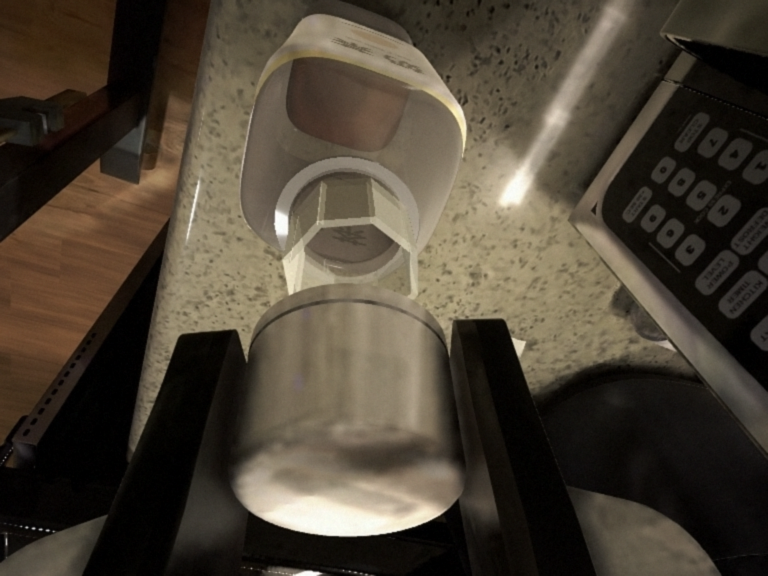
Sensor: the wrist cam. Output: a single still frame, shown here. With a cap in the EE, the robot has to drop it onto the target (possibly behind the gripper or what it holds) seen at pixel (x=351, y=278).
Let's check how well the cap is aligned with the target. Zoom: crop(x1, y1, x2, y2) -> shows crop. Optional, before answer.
crop(120, 106, 590, 576)
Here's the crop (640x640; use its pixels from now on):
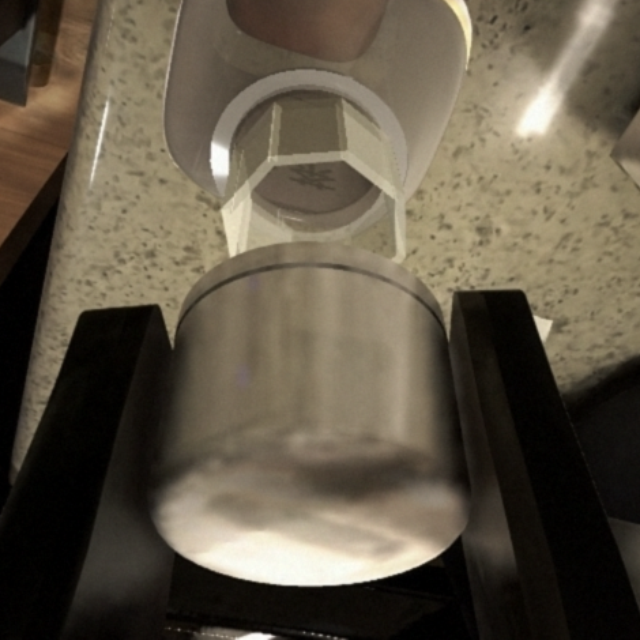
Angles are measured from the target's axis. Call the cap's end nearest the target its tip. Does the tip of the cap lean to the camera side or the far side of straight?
It leans to the camera side, by 9°.
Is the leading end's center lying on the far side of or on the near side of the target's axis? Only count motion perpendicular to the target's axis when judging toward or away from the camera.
Far side
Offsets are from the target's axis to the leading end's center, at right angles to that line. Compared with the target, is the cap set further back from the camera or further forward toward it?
Further back
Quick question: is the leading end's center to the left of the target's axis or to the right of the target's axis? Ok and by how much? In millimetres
0.4 mm left
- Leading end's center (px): (313, 336)
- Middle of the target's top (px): (315, 234)
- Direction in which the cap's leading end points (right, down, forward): [-0.04, -0.67, 0.74]
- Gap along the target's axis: 18.2 mm
